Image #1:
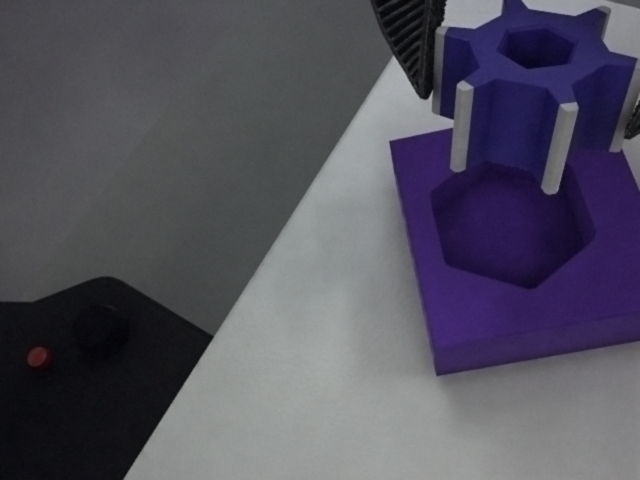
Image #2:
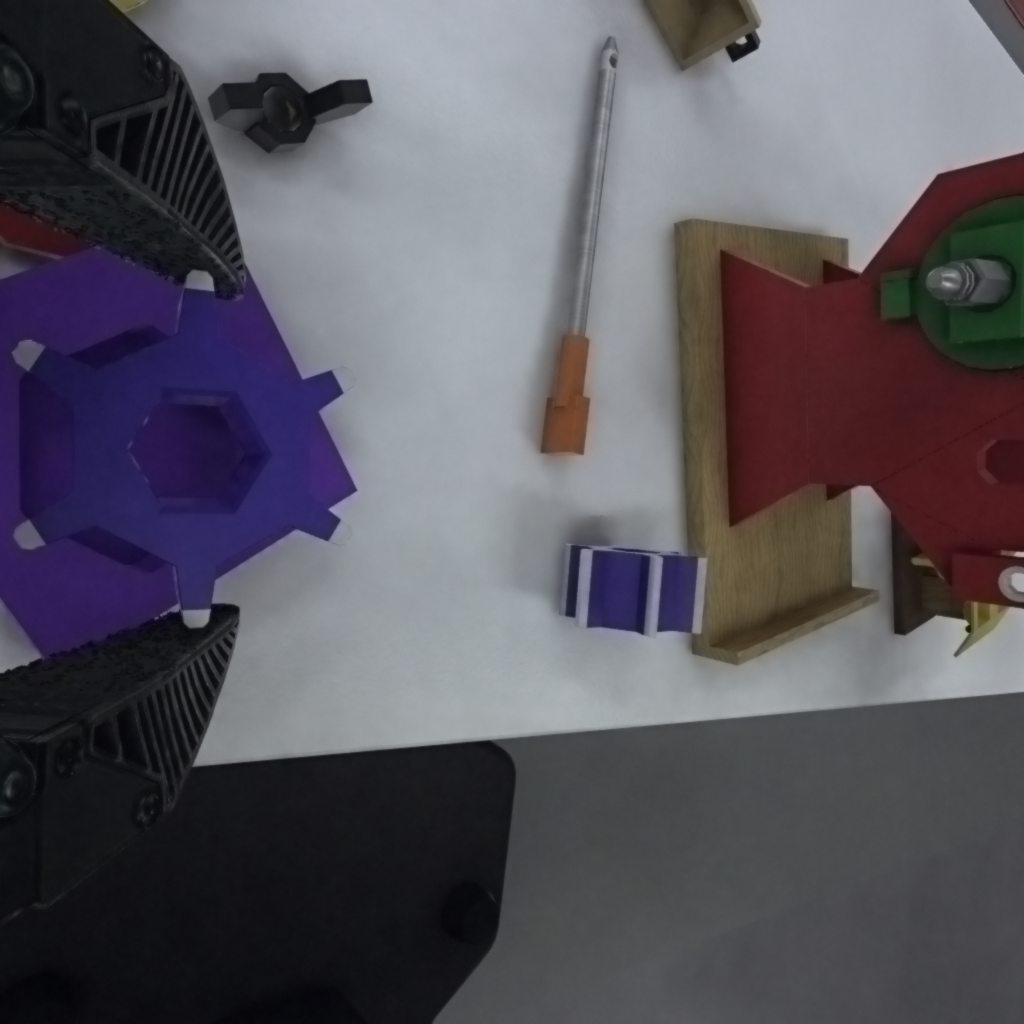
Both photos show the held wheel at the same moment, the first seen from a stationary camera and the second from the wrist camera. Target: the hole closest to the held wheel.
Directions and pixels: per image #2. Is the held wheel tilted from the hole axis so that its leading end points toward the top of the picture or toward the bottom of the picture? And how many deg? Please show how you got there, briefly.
Leading end at (188, 451)
30 mm back along its center line: (195, 451)
If it were straight, that would be at (232, 452)
The difference has a component of 1.0 px toward the top of the picture
At about 4.77 px/mm, that's 1.0 / 4.77 = 0.2 mm
Its back end leans asin(0.2 / 30) = 0° that way
Final answer: 0°
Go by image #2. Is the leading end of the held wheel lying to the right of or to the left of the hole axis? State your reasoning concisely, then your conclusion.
Leading end at (188, 451), hole at (147, 450)
Gap along the axis ≈ 57.0 mm
Pushed straight in, it lands at (127, 450)
Its miss has a component of 19.9 px left
Scale that way ≈ 3.57 px/mm
Offset = 19.9 / 3.57 = 5.6 mm
Final answer: left
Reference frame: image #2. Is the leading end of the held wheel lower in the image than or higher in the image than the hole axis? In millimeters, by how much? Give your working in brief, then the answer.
Leading end at (188, 451), hole at (147, 450)
Gap along the axis ≈ 57.0 mm
Pushed straight in, it lands at (127, 450)
Its miss has a component of 0.1 px toward the top of the picture
Scale that way ≈ 3.34 px/mm
Offset = 0.1 / 3.34 = 0.0 mm
Final answer: 0.0 mm
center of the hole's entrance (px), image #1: (509, 214)
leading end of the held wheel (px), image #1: (522, 128)
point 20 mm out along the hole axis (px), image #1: (512, 191)
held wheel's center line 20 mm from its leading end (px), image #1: (530, 85)
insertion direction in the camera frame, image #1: [0.18, 0.46, 0.87]
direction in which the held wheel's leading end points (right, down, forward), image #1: [0.08, 0.65, 0.75]
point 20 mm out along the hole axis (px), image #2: (166, 450)
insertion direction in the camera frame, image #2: [-0.63, -0.07, 0.77]
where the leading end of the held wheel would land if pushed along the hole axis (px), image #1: (512, 203)
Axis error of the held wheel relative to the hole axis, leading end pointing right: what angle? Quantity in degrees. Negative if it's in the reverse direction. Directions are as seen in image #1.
-2
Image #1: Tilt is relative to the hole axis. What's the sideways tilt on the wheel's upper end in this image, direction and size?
Right, 2°
